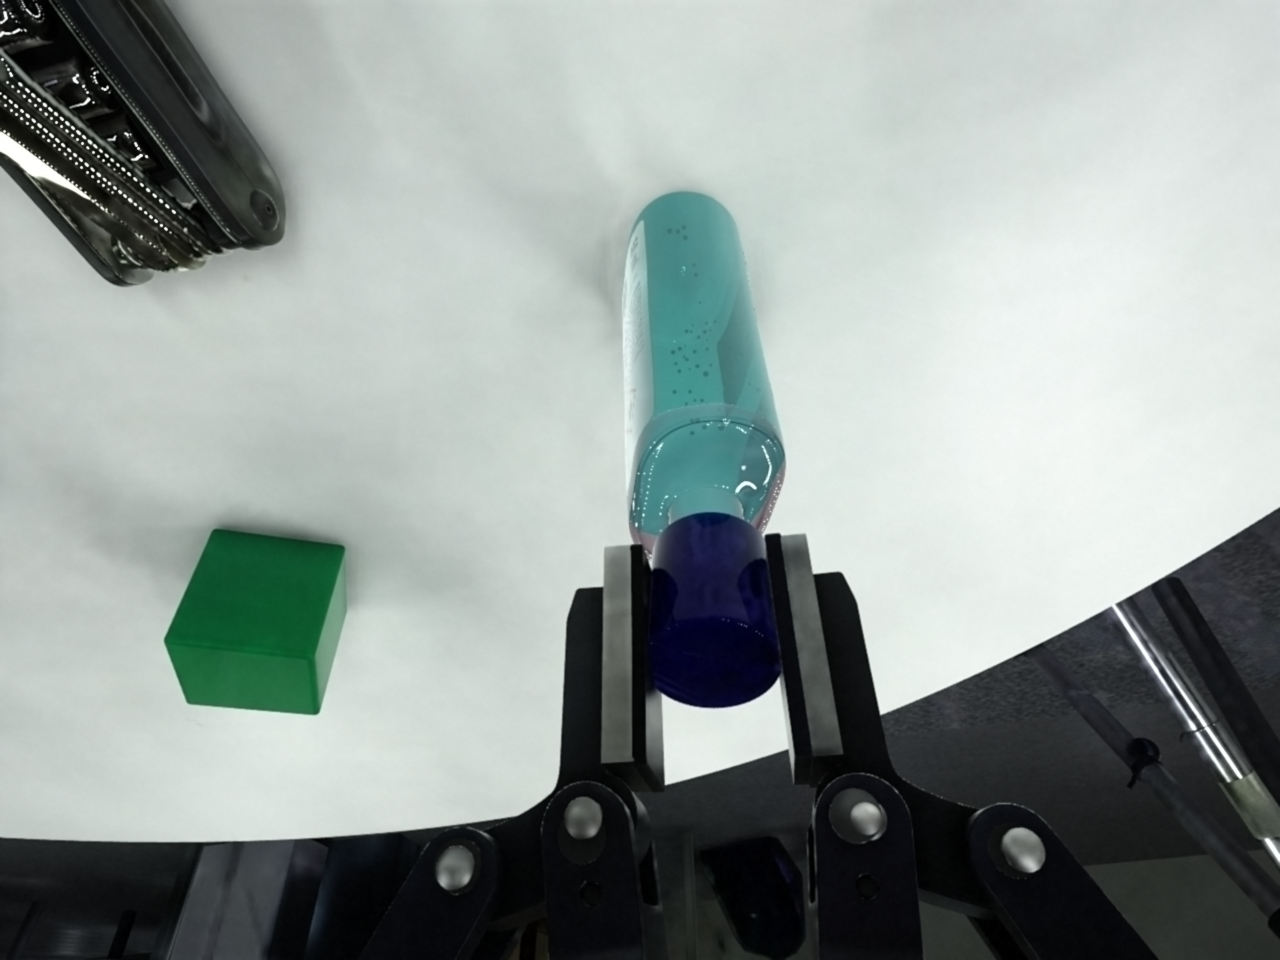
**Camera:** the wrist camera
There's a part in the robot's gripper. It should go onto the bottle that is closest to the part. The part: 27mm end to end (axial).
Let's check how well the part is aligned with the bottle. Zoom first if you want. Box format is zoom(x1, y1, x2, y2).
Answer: zoom(460, 400, 850, 790)
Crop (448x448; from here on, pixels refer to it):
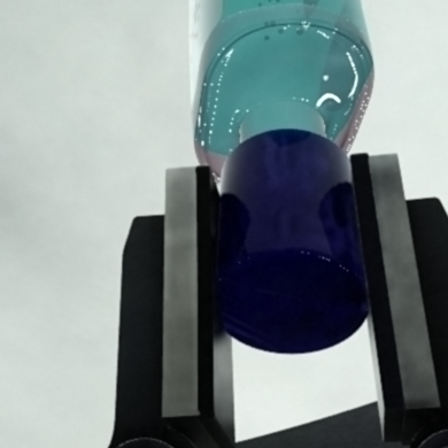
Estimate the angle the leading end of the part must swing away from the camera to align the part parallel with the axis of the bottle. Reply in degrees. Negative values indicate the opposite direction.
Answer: -11.8
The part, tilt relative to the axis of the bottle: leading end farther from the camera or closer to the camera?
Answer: Farther
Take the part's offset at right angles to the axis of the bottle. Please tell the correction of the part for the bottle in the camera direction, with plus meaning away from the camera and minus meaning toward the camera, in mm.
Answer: +2.3 mm
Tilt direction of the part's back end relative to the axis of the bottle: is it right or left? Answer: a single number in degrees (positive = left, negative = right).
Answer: 3.4
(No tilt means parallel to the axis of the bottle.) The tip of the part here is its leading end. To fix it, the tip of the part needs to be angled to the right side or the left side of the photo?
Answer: It needs to be angled to the left side.
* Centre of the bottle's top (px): (281, 129)
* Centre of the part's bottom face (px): (287, 178)
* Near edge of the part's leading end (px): (283, 127)
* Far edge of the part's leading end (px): (291, 225)
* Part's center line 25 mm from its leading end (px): (289, 296)
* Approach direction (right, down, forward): [-0.02, -0.75, 0.67]
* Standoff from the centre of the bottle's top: 12.4 mm
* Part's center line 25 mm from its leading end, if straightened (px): (301, 316)
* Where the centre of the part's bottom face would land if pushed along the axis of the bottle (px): (281, 121)
